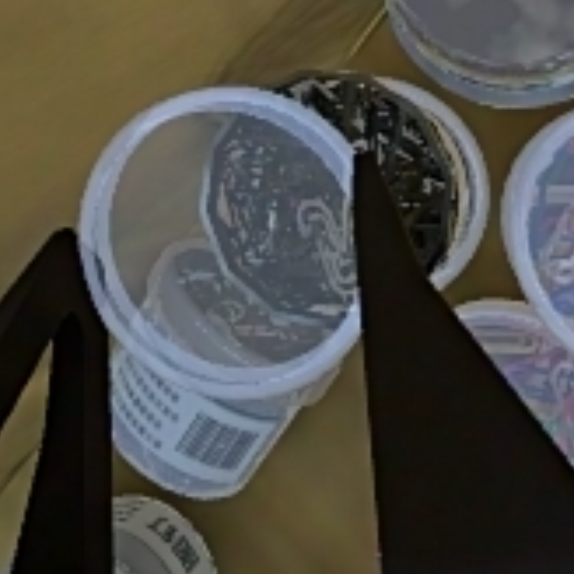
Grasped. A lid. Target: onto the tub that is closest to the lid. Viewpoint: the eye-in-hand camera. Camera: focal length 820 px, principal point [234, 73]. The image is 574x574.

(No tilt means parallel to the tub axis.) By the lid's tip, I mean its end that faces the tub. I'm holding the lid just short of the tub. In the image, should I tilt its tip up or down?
Down
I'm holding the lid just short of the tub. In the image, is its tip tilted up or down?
Up
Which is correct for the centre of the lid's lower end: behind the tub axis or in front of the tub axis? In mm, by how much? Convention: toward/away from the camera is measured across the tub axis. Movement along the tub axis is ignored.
15.7 mm behind
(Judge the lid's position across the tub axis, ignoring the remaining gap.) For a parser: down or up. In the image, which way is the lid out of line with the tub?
down
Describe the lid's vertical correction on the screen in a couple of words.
Move it up
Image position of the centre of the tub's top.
[319, 196]
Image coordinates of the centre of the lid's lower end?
[233, 235]
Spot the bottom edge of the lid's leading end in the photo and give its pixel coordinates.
[269, 381]
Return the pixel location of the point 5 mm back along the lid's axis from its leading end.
[226, 242]
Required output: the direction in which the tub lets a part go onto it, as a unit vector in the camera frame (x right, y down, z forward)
[0.33, 0.11, 0.94]
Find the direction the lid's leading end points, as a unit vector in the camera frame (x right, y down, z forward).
[0.26, -0.06, 0.96]
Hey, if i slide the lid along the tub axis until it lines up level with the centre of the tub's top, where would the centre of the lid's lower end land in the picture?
[246, 232]
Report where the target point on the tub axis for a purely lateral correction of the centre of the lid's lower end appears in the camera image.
[309, 198]
